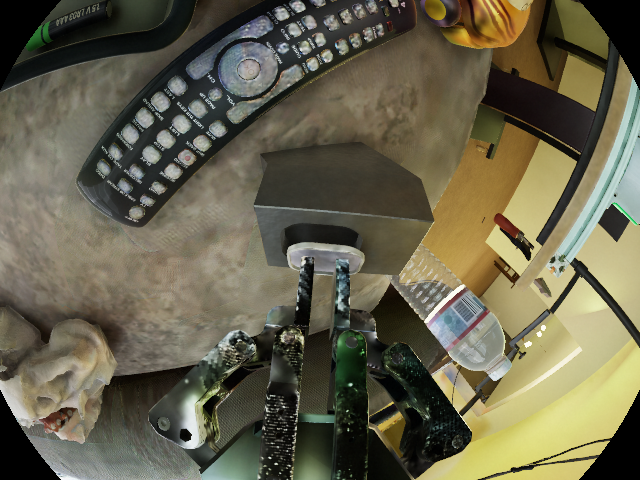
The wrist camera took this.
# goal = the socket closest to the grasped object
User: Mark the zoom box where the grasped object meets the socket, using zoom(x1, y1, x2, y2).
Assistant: zoom(220, 170, 360, 310)
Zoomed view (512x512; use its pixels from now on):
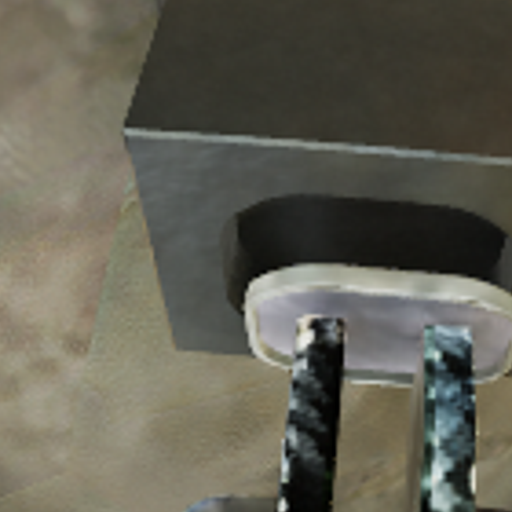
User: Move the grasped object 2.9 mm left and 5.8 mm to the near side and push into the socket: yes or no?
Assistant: No. Tilt the grasped object's back end 7.5° to the near side, pivoting on its leading end. Then make that move, and guide it straight in.
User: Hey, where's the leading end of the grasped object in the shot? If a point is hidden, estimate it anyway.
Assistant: (385, 322)
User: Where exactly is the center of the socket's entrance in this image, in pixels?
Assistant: (367, 280)
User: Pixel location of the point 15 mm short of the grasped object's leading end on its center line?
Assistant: (377, 418)
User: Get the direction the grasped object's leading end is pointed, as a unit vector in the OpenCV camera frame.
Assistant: [0.08, -0.88, 0.47]
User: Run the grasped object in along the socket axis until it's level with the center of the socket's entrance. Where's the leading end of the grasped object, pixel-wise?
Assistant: (386, 304)
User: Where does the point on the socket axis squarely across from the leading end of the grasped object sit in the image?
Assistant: (366, 299)
